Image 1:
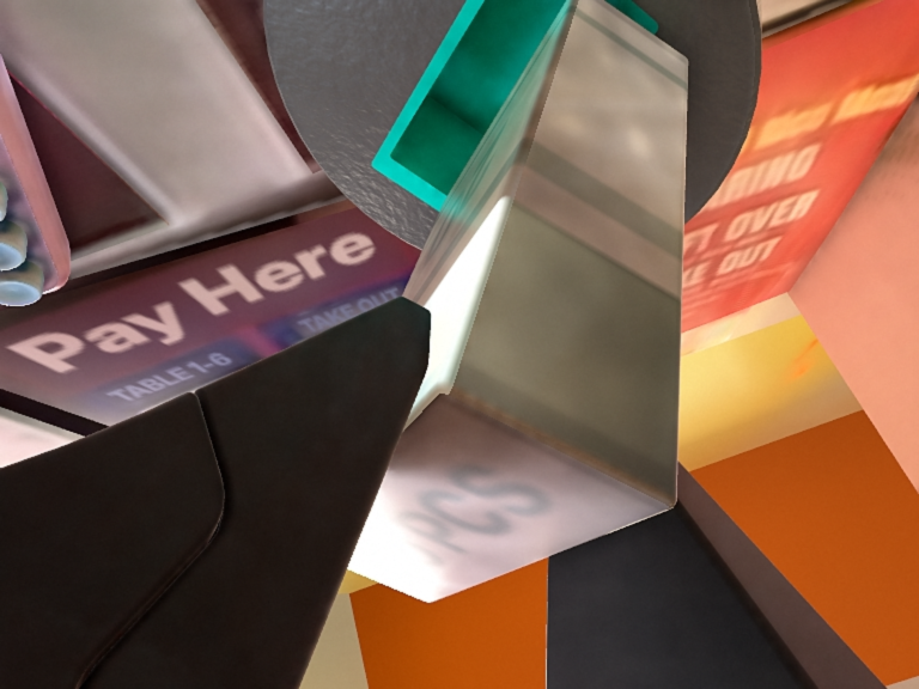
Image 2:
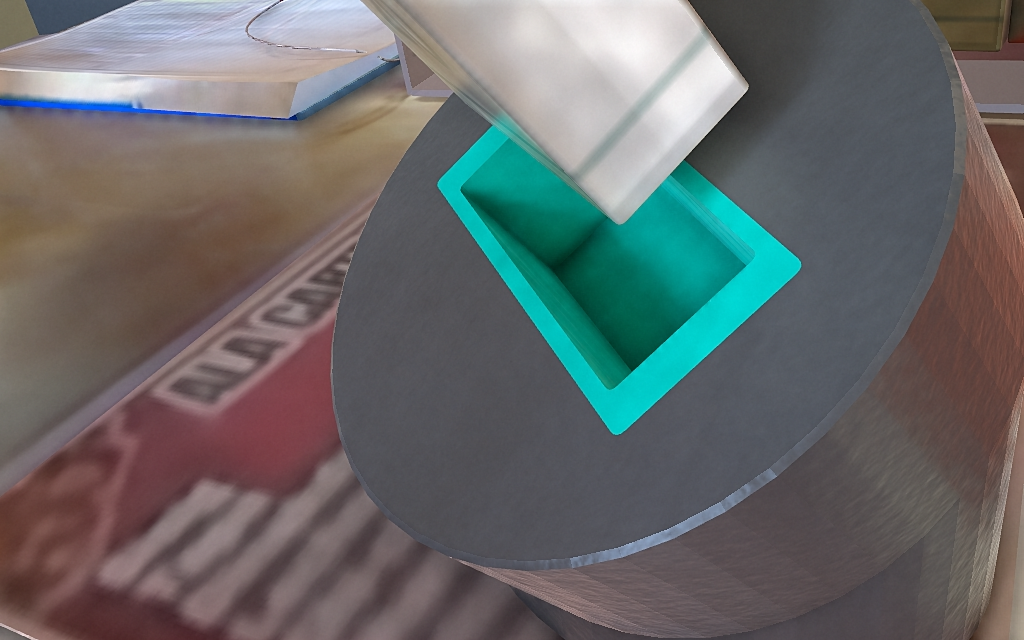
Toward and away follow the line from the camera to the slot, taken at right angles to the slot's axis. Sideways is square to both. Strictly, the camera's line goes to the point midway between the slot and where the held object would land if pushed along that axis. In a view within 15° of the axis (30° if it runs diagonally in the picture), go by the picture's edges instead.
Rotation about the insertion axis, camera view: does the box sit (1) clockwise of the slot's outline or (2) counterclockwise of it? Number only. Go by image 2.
2

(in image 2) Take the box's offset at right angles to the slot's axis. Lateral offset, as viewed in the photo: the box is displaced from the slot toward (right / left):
Right

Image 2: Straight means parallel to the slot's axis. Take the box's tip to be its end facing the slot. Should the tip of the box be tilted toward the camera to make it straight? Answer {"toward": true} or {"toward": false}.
{"toward": false}

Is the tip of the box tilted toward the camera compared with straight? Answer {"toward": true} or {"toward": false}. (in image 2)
{"toward": true}

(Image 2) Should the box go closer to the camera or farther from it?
Closer
